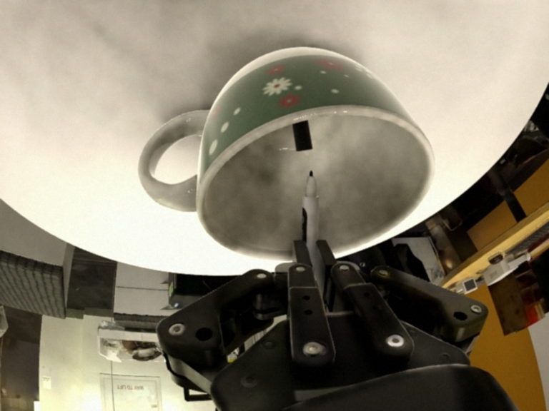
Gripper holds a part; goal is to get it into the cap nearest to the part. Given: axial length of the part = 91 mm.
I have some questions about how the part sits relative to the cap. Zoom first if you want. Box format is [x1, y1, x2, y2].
[280, 140, 380, 240]
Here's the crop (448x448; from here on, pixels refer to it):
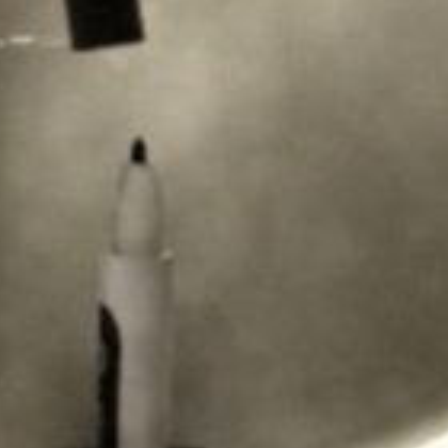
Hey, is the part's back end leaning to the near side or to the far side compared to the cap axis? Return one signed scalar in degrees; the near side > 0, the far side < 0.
+4.3
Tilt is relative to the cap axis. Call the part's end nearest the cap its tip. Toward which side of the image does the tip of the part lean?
Right
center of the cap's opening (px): (108, 47)
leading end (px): (138, 134)
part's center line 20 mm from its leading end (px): (136, 283)
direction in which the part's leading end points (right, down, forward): [0.01, -0.99, -0.12]
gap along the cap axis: 12.1 mm
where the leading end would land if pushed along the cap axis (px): (125, 45)
